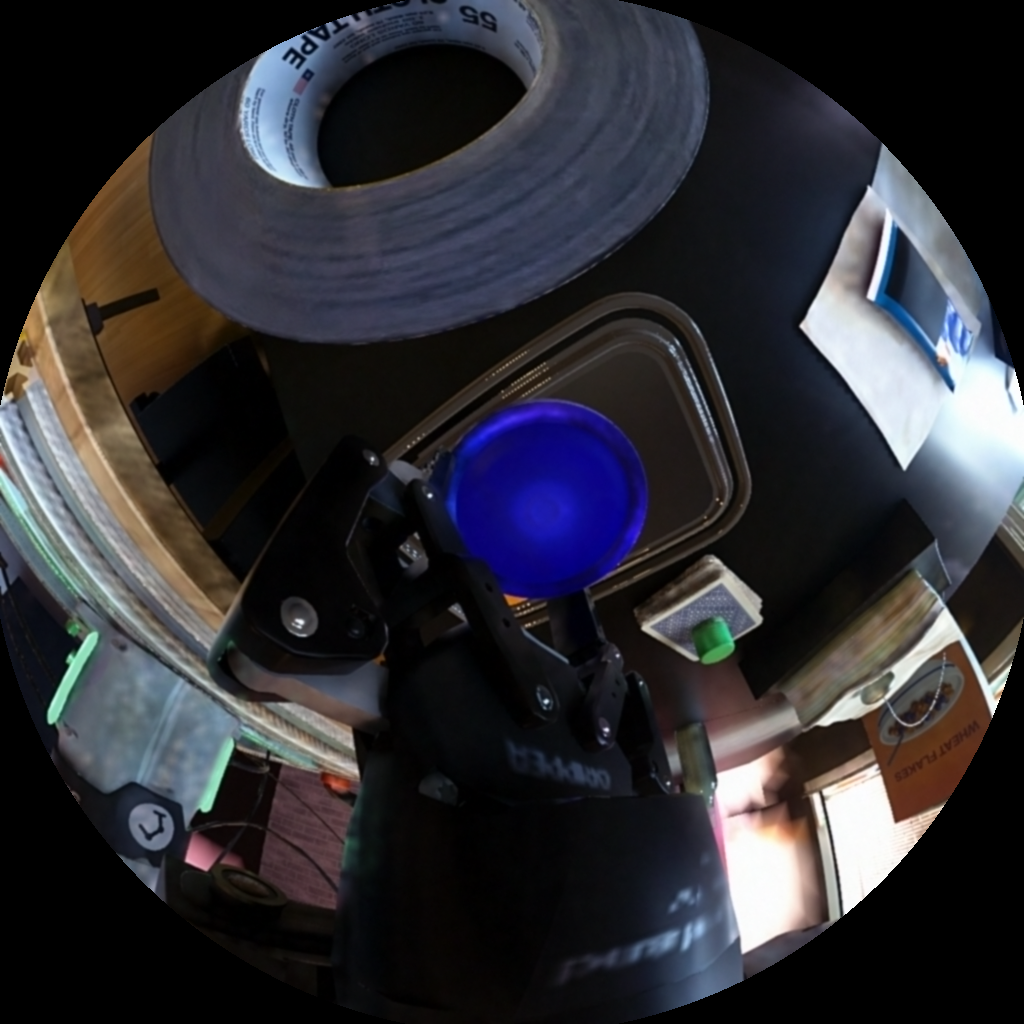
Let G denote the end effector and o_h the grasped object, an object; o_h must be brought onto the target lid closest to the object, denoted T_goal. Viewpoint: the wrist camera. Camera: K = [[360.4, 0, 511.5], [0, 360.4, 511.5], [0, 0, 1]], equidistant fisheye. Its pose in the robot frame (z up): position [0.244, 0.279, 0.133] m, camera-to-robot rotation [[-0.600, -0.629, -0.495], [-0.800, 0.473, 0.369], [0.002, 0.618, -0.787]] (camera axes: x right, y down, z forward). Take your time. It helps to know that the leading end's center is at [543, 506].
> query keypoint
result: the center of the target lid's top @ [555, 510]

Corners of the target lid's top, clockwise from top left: [366, 513], [649, 323], [726, 508], [496, 619]
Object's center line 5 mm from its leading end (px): [544, 511]
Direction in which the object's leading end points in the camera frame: [-0.06, -0.42, 0.91]
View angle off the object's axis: 25°
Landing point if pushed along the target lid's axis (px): [541, 489]
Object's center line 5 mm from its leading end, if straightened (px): [544, 513]

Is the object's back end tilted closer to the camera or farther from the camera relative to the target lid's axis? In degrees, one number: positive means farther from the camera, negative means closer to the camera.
-13

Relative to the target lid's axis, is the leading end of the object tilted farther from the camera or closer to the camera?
Farther

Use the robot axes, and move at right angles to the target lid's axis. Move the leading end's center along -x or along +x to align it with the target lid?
-x

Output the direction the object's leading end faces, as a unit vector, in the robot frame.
[-0.15, 0.19, -0.97]

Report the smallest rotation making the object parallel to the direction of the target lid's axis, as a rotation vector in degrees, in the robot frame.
[-11, -9, 0]

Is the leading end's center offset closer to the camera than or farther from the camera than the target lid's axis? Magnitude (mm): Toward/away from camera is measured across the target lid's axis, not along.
Closer, 12.7 mm

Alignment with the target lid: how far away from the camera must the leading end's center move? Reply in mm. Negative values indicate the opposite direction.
12.7

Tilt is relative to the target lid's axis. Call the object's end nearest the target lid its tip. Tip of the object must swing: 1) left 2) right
2
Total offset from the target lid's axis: 13.7 mm
